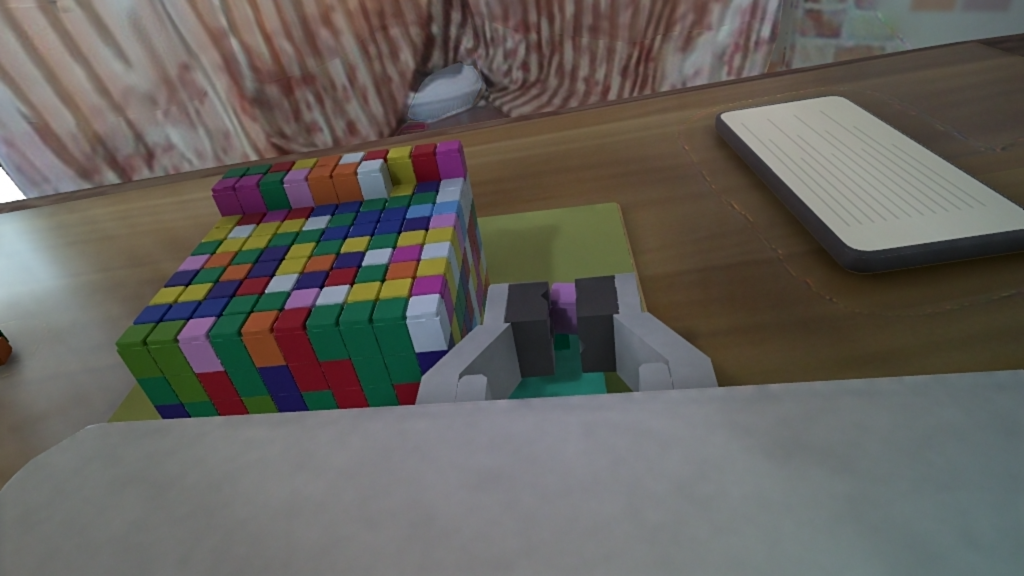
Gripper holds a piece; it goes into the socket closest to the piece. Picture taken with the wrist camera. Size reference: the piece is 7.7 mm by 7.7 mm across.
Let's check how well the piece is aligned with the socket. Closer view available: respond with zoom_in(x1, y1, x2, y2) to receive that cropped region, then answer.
zoom_in(470, 230, 650, 410)
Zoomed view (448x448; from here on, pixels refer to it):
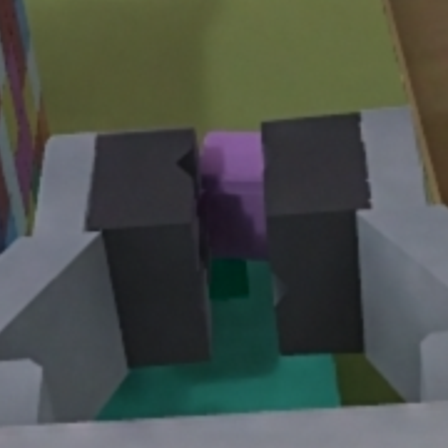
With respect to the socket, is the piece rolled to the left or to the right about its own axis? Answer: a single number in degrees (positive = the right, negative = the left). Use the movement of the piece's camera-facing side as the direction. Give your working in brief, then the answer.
Across its lower end, its midline runs from [210, 233] to [282, 236]
Matched to the socket, that would run from [210, 239] to [282, 231]
So it's rolled about 12° to the left
Final answer: -12
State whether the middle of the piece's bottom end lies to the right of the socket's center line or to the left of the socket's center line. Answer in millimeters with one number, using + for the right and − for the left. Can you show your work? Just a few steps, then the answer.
Lower end at [246, 235], socket at [211, 277]
Gap along the axis ≈ 12.8 mm
Pushed straight in, it lands at [256, 325]
Its miss has a component of 39.2 px to the right
Scale that way ≈ 8.88 px/mm
Offset = 39.2 / 8.88 = 4.4 mm
Final answer: 4.4
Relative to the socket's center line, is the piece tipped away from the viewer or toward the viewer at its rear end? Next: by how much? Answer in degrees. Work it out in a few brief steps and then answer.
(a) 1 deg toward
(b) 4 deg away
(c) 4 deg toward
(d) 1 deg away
If it were straight, the piece would be seen about 51° from end-on
It's seen about 47° from end-on
Its rear end leans 51 - 47 = 4° toward the viewer, so its lower end points away from the viewer
Final answer: c
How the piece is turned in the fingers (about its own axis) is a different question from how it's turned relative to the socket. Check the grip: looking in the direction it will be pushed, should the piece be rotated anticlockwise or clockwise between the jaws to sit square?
It should be rotated anticlockwise between the jaws.
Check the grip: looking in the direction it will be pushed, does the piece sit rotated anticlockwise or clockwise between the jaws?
It sits rotated clockwise between the jaws.
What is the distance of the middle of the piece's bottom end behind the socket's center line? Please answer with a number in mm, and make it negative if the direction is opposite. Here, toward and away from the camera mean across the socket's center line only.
-9.0
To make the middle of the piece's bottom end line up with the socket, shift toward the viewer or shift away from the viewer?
away
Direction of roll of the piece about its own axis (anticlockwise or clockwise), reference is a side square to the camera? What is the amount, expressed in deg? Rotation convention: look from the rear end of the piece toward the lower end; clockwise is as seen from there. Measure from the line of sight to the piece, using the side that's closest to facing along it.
13 deg clockwise
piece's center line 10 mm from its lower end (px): [237, 163]
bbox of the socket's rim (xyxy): [174, 250, 249, 304]
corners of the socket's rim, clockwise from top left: [174, 257], [245, 250], [249, 297], [175, 304]
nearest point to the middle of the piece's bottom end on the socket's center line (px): [199, 189]
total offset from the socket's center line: 10.0 mm
